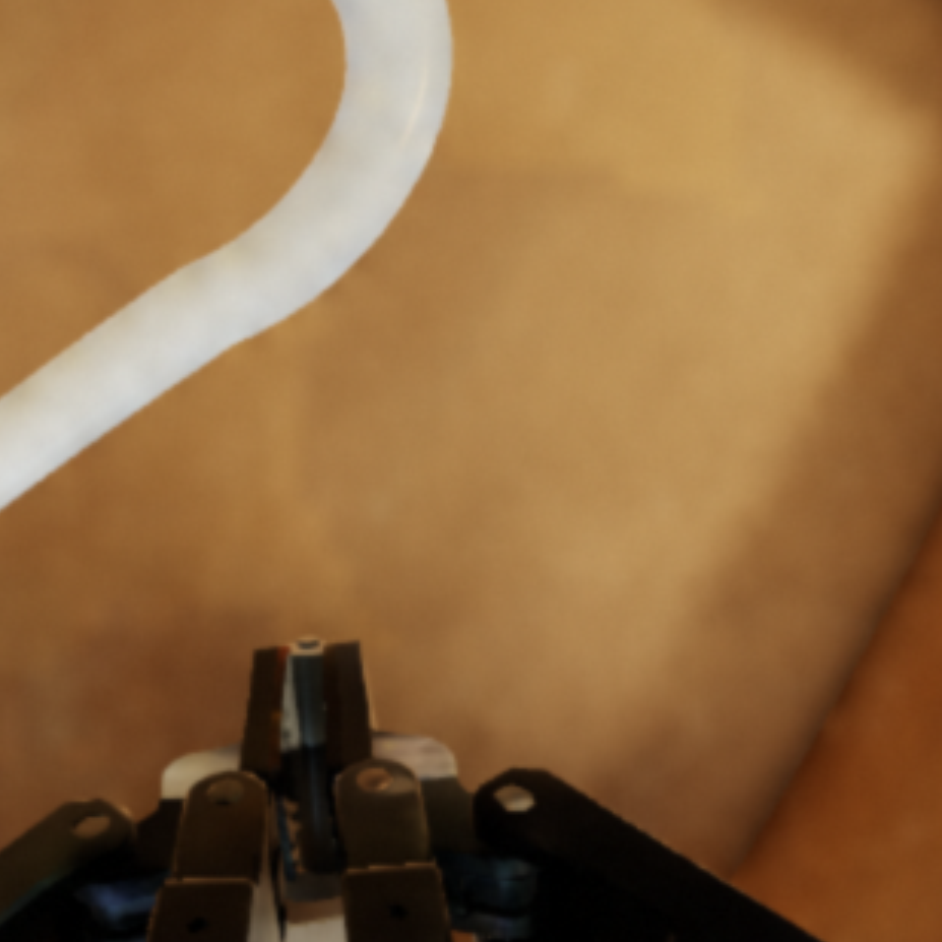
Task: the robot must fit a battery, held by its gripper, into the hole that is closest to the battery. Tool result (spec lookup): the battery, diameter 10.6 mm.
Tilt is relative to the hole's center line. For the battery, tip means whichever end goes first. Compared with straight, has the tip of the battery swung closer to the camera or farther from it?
farther

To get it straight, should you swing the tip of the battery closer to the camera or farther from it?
closer

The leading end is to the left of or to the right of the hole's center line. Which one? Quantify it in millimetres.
2.7 mm right

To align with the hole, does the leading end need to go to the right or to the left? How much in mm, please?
2.7 mm left

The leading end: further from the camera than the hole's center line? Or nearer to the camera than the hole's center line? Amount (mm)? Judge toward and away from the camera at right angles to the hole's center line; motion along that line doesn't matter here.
2.1 mm further

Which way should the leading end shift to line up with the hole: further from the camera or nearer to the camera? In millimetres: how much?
2.1 mm nearer

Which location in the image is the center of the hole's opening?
(314,885)

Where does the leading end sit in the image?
(327,865)

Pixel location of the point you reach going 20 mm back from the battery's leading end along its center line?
(318,767)

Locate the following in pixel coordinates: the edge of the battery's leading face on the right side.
(355,862)

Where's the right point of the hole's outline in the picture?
(356,881)

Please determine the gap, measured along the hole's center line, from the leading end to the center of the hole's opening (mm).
3.0

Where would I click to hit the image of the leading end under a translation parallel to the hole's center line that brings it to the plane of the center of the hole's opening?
(328,880)
